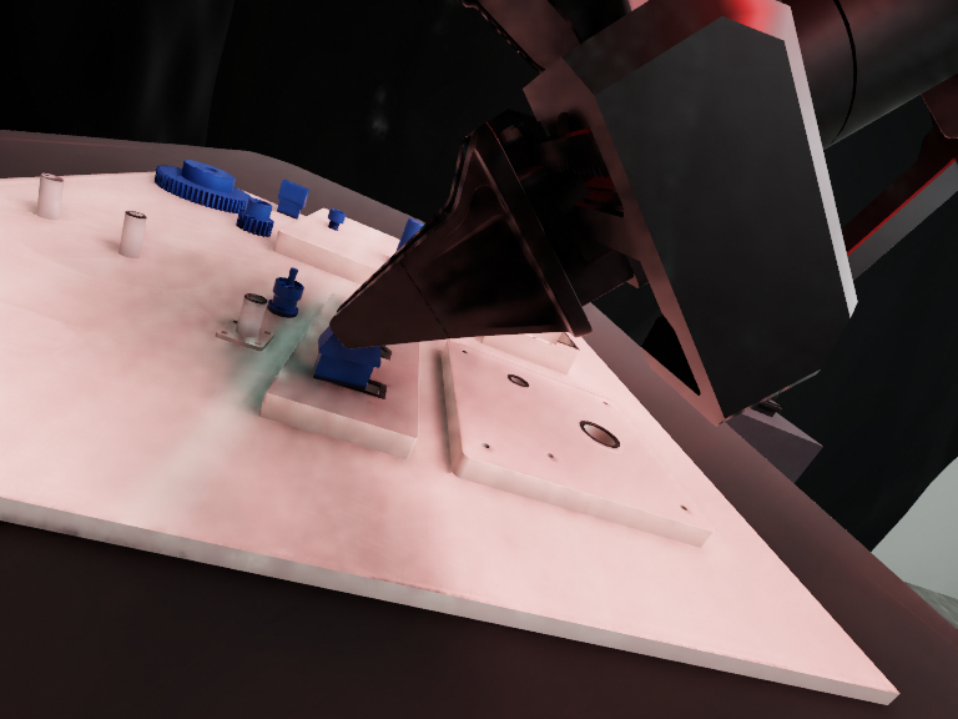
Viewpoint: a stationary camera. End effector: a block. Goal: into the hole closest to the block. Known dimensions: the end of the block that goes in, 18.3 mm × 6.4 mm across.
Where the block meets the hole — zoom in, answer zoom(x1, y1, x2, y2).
zoom(250, 280, 410, 440)
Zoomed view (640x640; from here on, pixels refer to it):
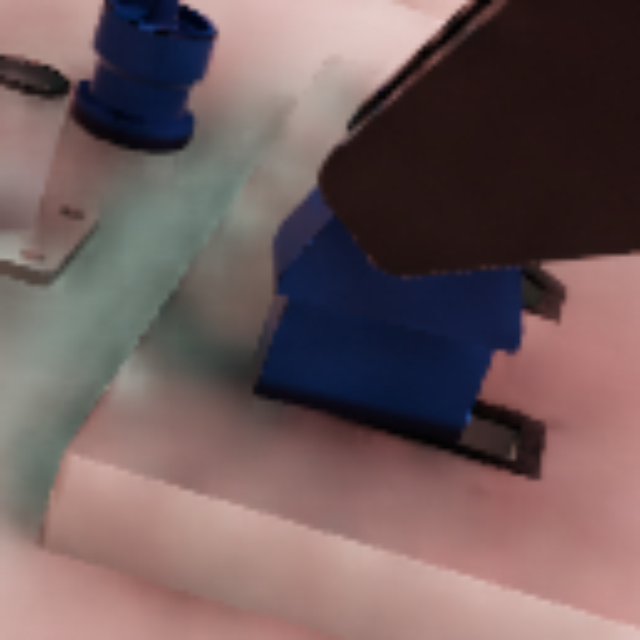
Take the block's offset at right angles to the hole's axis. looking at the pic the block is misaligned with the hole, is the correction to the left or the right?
to the right
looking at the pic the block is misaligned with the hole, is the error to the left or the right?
to the left
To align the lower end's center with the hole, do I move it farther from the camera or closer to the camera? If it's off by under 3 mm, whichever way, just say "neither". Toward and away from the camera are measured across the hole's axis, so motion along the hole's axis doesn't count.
Farther
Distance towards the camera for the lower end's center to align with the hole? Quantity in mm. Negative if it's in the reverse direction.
-4.3
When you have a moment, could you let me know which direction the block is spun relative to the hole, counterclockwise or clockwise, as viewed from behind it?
Counterclockwise
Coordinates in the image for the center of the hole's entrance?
(416, 409)
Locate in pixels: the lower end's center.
(356, 401)
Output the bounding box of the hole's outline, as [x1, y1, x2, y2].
[303, 357, 522, 462]
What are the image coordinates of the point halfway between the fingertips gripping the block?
(368, 213)
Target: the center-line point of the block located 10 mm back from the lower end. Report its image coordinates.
(393, 304)
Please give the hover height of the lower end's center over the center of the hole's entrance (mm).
1.0
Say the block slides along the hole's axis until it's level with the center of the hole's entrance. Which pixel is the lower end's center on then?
(352, 411)
